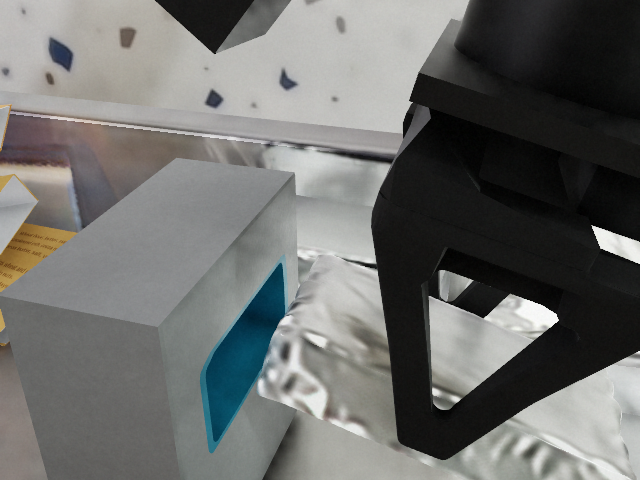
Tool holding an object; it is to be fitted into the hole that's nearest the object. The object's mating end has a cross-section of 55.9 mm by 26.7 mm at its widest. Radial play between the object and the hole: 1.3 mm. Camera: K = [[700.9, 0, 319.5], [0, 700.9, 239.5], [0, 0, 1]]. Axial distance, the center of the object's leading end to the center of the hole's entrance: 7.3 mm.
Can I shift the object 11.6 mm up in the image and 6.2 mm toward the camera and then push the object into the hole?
Not yet. That move goes the wrong way. Swing the object's tail end 12° up in the image and 14° toward the camera, pivoting on its leading end. Roll it 8° counterclockwise, as seen from its tail end. Shift the object 11.6 mm down in the image and 6.2 mm toward the camera. Then guide it straight in.
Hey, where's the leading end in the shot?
(286, 313)
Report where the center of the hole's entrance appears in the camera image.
(251, 345)
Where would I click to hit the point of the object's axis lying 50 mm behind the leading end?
(434, 376)
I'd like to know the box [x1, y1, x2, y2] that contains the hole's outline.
[204, 257, 285, 447]
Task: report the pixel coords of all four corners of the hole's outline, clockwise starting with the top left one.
(282, 257), (285, 329), (213, 447), (204, 365)
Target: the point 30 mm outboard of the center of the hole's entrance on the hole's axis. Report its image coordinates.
(345, 363)
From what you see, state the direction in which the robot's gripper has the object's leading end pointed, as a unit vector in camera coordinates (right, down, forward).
[-0.92, -0.39, 0.07]
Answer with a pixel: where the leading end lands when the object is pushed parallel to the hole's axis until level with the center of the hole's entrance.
(265, 309)
